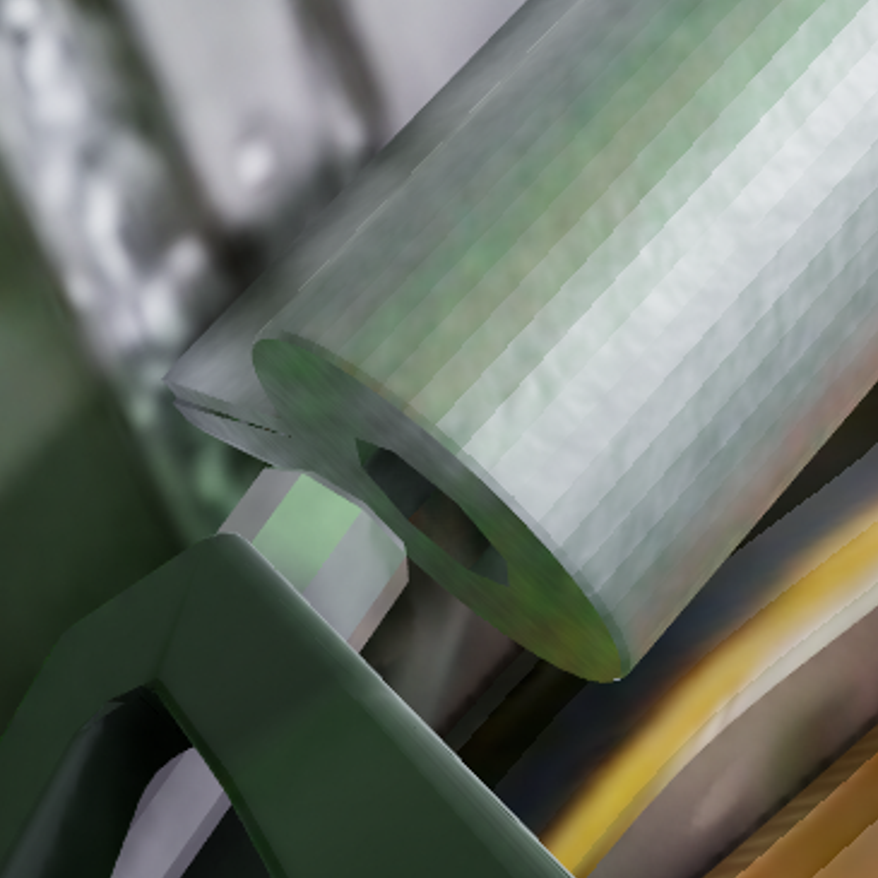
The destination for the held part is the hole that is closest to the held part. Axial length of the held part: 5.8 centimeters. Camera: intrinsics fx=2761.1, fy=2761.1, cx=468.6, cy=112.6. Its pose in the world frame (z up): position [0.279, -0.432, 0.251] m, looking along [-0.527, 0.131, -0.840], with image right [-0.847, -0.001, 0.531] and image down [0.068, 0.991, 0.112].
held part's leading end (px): (342, 517)
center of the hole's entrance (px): (431, 512)
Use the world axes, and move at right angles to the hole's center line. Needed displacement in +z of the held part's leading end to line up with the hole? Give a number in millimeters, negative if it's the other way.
-1
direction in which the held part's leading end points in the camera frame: [0.54, -0.72, 0.43]
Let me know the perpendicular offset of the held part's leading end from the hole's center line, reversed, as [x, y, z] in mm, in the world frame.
[-3.7, 4.6, -1.3]
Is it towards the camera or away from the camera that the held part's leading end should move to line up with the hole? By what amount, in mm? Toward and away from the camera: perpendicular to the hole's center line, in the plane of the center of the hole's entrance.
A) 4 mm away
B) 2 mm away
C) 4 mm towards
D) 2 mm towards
A
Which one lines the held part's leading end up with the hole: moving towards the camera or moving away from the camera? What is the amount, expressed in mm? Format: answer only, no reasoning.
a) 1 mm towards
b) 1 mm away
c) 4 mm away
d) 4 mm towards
c
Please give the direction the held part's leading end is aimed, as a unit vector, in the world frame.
[-0.74, -0.66, -0.15]
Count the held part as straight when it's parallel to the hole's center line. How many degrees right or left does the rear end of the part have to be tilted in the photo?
7° left.
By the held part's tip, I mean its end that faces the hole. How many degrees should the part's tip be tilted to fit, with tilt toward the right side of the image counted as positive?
7°
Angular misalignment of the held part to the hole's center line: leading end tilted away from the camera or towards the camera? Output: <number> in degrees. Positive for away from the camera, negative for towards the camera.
6
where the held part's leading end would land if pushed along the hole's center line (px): (394, 459)
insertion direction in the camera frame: [0.66, -0.68, 0.32]
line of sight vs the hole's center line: 78 degrees
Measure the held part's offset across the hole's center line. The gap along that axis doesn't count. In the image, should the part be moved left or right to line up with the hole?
Right
